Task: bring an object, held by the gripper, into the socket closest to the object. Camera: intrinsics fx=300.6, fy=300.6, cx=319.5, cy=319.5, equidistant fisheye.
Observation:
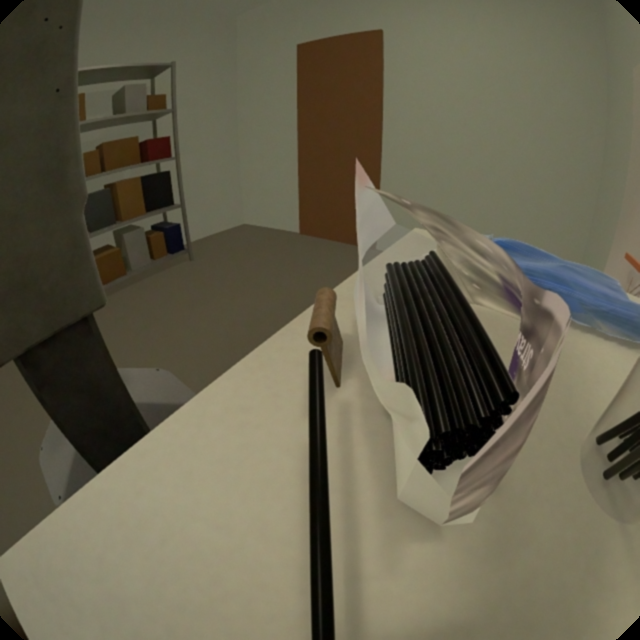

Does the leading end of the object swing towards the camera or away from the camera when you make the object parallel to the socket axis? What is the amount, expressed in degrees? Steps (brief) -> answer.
Leading end at [315, 353]
50 mm back along its center line: [317, 422]
If it were straight, that would be at [305, 417]
The difference has a component of 4.5 px away from the camera
At about 1.21 px/mm, that's 4.5 / 1.21 = 3.7 mm
Its back end leans asin(3.7 / 50) = 4° that way, so its leading end points towards the camera
Final answer: 4° away
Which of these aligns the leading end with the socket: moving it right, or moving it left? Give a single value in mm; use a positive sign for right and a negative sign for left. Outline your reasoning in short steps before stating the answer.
Leading end at [315, 353], socket at [319, 337]
Gap along the axis ≈ 24.1 mm
Pushed straight in, it lands at [319, 331]
Its miss has a component of 1.3 px left
Scale that way ≈ 1.46 px/mm
Offset = 1.3 / 1.46 = 0.9 mm
Final answer: 0.9
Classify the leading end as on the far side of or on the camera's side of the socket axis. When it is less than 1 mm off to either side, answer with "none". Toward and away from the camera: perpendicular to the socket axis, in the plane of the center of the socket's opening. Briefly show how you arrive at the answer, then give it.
Leading end at [315, 353], socket at [319, 337]
Gap along the axis ≈ 24.1 mm
Pushed straight in, it lands at [319, 331]
Its miss has a component of 5.7 px towards the camera
Scale that way ≈ 1.18 px/mm
Offset = 5.7 / 1.18 = 4.8 mm
Final answer: Camera's side
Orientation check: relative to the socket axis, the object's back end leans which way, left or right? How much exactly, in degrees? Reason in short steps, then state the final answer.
Leading end at [315, 353]
50 mm back along its center line: [317, 422]
If it were straight, that would be at [305, 417]
The difference has a component of 13.2 px right
At about 2.01 px/mm, that's 13.2 / 2.01 = 6.6 mm
Its back end leans asin(6.6 / 50) = 8° that way, so its leading end points left
Final answer: 8° right
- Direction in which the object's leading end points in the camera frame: [-0.03, -0.61, 0.79]
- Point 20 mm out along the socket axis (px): [316, 355]
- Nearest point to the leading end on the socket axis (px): [316, 359]
